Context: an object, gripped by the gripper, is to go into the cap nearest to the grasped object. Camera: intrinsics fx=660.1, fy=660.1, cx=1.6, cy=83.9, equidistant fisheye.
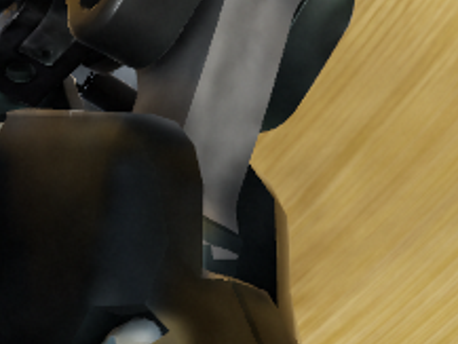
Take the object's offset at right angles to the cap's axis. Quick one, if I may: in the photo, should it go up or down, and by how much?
Up, 3.0 mm

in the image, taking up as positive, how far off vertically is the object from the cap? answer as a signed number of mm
-3.0 mm

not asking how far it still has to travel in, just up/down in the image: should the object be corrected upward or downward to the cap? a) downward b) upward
b
